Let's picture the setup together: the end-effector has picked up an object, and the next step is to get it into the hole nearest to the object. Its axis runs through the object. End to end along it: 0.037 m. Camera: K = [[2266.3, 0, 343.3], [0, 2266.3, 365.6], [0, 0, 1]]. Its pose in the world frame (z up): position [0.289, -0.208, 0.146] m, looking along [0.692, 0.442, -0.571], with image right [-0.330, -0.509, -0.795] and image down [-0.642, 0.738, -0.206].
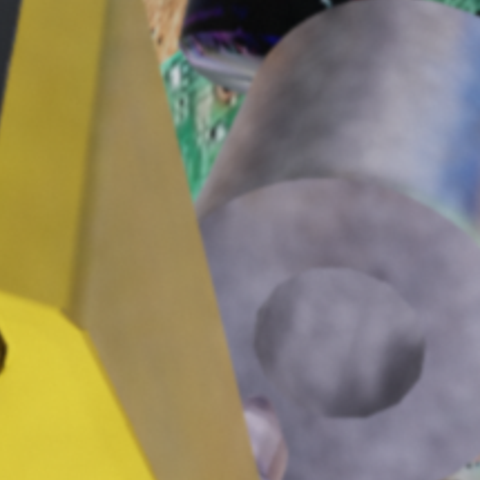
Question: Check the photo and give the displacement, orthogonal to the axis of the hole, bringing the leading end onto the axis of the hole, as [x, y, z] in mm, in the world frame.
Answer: [-1.8, -2.9, -2.5]

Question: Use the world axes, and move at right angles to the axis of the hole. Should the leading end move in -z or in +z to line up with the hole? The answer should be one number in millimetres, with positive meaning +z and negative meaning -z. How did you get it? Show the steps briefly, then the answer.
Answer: Move right ≈ 3.7 mm, along [-0.51, -0.23, -0.83]
Move away from the camera ≈ -2.2 mm, along [-0.03, 0.97, -0.26]
z: 3.7 × -0.83 + -2.2 × -0.26 = -2.5 mm
So: -2.5

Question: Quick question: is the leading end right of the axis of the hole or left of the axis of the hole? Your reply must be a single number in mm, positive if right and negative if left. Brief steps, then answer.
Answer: Leading end at [258, 406], hole at [338, 344]
Gap along the axis ≈ 6.8 mm
Pushed straight in, it lands at [278, 352]
Its miss has a component of 54.3 px left
Scale that way ≈ 14.77 px/mm
Offset = 54.3 / 14.77 = 3.7 mm
So: -3.7

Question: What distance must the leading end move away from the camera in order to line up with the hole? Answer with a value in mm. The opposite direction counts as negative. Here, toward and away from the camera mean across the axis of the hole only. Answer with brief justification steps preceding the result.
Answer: Leading end at [258, 406], hole at [338, 344]
Gap along the axis ≈ 6.8 mm
Pushed straight in, it lands at [278, 352]
Its miss has a component of 26.6 px away from the camera
Scale that way ≈ 12.32 px/mm
Offset = 26.6 / 12.32 = 2.2 mm
So: -2.2

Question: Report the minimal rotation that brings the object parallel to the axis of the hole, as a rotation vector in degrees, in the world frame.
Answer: [-1, 0, -1]

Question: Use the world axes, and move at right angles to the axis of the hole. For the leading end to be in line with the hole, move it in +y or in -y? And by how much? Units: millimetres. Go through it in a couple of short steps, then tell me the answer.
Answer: Move right ≈ 3.7 mm, along [-0.51, -0.23, -0.83]
Move away from the camera ≈ -2.2 mm, along [-0.03, 0.97, -0.26]
y: 3.7 × -0.23 + -2.2 × 0.97 = -3.0 mm
So: -y, 3.0 mm
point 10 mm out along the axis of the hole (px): [312, 426]
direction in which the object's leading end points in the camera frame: [0.16, -0.51, 0.84]
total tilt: 1°
